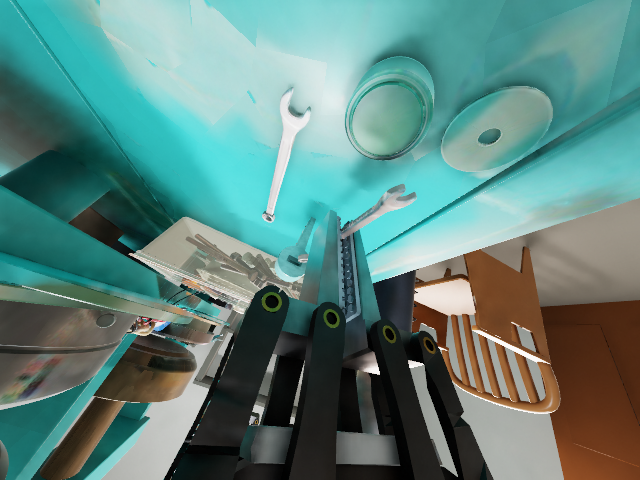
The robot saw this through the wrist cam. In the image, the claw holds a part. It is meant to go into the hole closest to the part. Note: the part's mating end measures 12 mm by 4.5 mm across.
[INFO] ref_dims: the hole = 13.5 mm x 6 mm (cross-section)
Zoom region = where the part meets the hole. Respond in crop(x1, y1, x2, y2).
crop(250, 220, 350, 320)
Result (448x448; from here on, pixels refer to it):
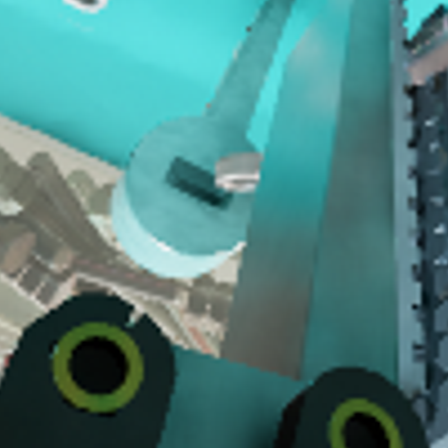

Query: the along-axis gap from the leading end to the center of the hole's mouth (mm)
1

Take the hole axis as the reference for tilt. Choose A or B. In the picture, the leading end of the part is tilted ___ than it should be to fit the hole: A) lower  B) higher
B

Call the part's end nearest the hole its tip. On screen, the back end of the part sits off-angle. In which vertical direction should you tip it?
Up

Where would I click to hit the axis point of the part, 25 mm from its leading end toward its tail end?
[285, 145]

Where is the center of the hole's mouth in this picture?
[200, 183]

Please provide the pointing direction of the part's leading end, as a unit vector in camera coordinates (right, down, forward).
[-0.41, 0.32, 0.85]

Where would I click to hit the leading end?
[236, 178]

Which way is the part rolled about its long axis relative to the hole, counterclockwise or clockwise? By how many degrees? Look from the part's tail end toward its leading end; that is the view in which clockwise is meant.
25° counterclockwise

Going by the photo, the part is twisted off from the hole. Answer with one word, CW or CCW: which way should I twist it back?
CW

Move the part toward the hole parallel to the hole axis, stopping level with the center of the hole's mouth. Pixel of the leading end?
[234, 180]

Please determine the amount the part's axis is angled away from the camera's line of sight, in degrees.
24

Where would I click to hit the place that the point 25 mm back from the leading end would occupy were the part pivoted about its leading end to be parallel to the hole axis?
[276, 136]

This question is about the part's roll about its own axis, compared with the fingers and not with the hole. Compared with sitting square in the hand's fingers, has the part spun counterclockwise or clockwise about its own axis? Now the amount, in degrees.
18° counterclockwise

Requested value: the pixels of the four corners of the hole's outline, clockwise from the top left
[174, 155], [237, 184], [225, 212], [162, 182]
